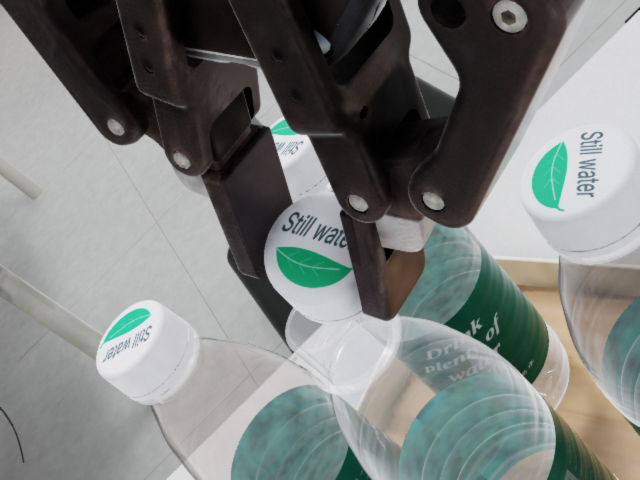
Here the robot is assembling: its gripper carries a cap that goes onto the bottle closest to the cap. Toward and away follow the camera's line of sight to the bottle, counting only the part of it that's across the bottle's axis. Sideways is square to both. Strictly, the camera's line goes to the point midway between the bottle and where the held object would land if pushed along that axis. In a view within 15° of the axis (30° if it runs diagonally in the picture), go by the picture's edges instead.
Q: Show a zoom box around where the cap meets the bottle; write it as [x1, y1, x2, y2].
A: [230, 160, 500, 430]
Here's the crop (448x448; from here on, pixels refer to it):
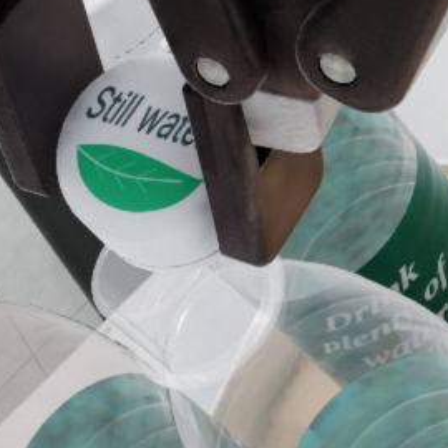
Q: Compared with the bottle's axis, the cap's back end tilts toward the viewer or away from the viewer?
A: Toward
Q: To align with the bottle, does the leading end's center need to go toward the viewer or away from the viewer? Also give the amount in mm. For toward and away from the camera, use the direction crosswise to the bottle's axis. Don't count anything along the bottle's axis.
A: 5.5 mm away
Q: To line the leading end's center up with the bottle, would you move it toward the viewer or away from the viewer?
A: Away
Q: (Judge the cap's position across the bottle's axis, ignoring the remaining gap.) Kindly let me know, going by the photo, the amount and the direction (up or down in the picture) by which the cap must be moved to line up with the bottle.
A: Down, 13.4 mm
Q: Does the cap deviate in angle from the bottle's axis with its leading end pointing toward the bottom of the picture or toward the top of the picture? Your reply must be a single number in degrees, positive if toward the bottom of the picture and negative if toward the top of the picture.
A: 0
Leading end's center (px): (181, 177)
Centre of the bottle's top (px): (150, 257)
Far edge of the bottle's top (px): (117, 225)
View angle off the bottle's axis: 51°
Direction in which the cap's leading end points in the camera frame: [0.37, 0.37, 0.85]
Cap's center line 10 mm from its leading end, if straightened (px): (145, 143)
